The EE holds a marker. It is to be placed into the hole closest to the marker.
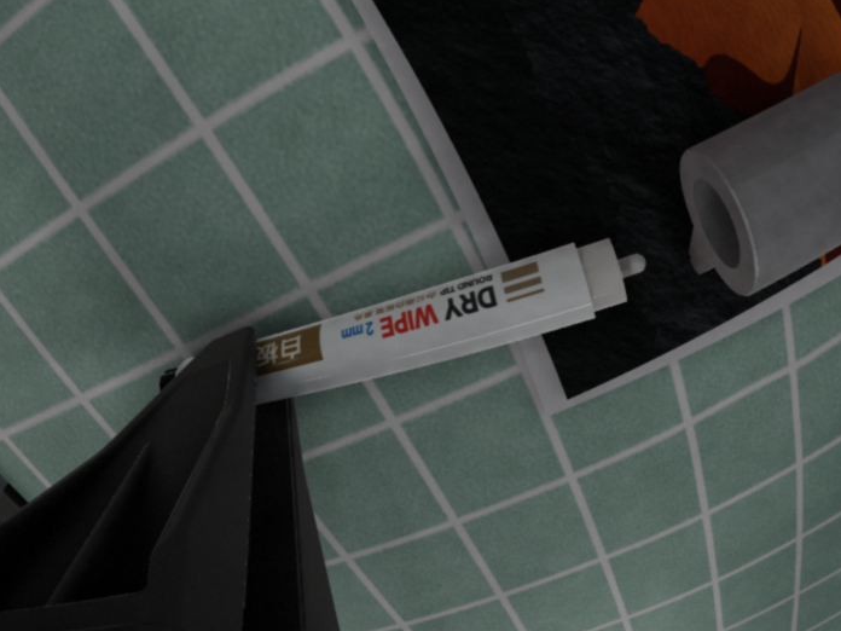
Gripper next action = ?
Swing the marker's tail end 7 deg toward the bottom of the picture and 6 deg nearer to the camera, pivoting on its leading end. Then guide it straight in.
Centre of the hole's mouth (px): (716, 223)
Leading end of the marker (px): (645, 260)
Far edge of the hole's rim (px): (703, 230)
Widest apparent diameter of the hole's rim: 97 px
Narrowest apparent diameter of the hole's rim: 30 px
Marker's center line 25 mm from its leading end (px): (530, 296)
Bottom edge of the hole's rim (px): (734, 268)
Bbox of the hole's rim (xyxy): [693, 178, 740, 268]
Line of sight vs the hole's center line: 71 deg
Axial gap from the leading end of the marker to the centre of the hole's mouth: 17.5 mm
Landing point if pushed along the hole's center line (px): (716, 225)
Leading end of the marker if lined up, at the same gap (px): (644, 258)
